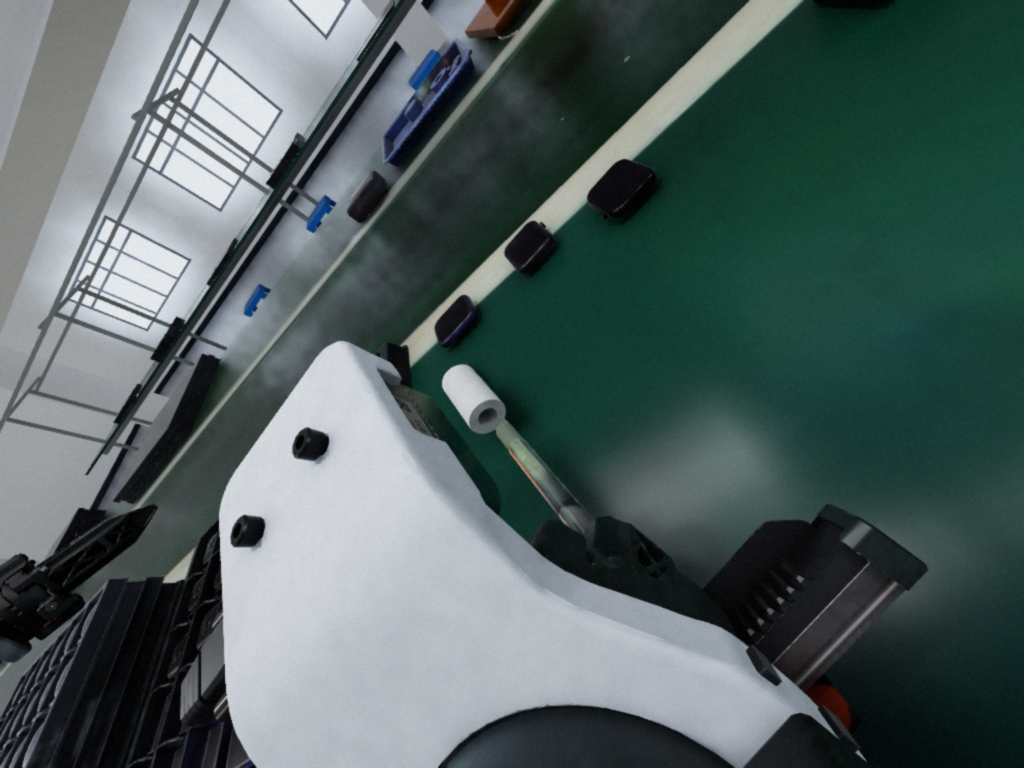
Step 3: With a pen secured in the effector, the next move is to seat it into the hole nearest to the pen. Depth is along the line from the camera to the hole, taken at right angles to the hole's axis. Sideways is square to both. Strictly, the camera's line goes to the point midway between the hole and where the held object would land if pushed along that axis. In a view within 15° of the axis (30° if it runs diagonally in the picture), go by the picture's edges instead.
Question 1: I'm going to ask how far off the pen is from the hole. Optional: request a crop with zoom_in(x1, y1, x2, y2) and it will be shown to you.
zoom_in(460, 380, 560, 480)
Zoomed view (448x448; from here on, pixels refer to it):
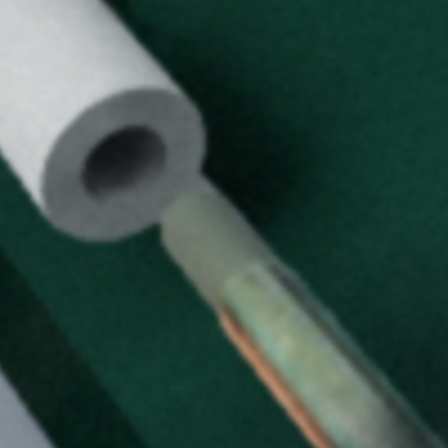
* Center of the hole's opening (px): (124, 165)
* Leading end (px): (191, 217)
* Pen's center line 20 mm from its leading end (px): (267, 311)
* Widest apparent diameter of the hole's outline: 94 px
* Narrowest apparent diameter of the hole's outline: 68 px
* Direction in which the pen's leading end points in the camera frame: [-0.47, -0.47, 0.75]
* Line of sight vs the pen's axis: 45°
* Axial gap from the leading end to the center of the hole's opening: 19.7 mm
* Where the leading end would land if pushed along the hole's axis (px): (125, 136)
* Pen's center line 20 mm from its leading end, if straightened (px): (267, 311)

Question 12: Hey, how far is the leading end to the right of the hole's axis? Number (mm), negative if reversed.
2.6

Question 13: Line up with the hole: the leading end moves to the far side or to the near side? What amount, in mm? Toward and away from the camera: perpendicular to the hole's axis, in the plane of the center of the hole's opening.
4.0 mm to the far side

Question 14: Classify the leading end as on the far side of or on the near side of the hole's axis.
Near side
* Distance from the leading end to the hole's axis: 4.8 mm
